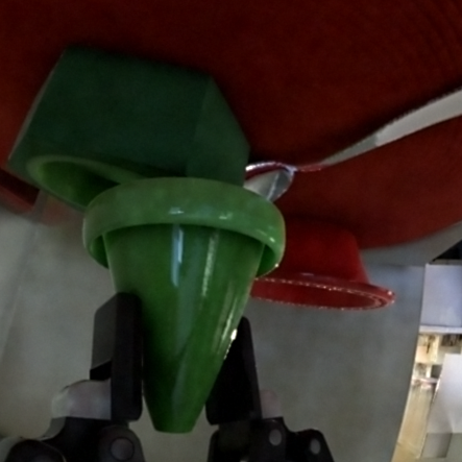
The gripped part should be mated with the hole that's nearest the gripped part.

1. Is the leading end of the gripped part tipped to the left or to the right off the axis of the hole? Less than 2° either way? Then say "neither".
Left
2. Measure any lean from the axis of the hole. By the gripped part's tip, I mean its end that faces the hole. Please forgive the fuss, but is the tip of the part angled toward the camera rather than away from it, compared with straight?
No
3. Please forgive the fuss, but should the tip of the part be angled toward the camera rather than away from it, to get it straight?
Yes
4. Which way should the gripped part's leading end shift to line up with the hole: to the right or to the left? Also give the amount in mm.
Left, 30 mm
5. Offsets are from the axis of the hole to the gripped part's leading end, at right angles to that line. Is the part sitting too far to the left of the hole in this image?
No
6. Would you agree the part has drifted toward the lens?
Yes
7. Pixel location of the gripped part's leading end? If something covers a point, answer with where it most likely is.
(184, 226)
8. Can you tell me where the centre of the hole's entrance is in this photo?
(113, 198)
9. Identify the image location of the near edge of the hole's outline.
(112, 170)
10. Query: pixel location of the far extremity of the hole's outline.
(114, 216)
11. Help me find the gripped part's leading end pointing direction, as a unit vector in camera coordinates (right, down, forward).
[0.05, -0.85, 0.52]
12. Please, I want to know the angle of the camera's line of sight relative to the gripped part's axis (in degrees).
66°
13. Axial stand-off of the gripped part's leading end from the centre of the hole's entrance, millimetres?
11 mm
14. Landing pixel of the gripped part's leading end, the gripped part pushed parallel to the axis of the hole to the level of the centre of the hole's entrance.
(191, 198)
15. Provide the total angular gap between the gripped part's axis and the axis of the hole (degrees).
15°
